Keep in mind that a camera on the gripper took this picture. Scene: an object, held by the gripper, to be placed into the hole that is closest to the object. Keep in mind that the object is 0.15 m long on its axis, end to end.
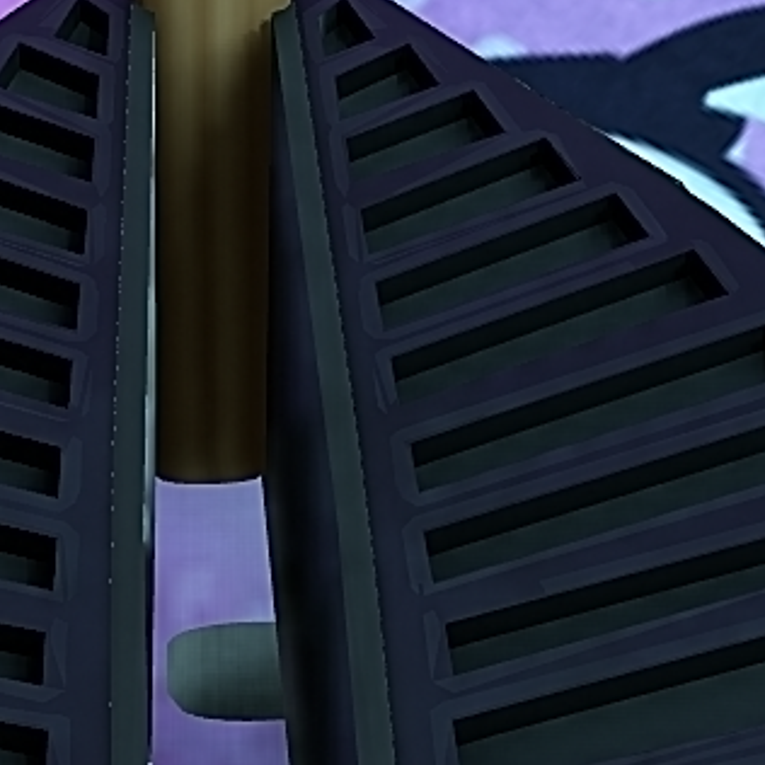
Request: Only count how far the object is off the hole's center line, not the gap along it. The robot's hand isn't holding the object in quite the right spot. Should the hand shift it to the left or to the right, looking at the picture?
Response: It should shift it to the right.
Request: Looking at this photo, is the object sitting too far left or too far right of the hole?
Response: It's sitting too far left.
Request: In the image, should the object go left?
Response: No
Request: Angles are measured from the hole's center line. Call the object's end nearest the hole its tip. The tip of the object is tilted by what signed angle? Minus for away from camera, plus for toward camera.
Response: +4.2°
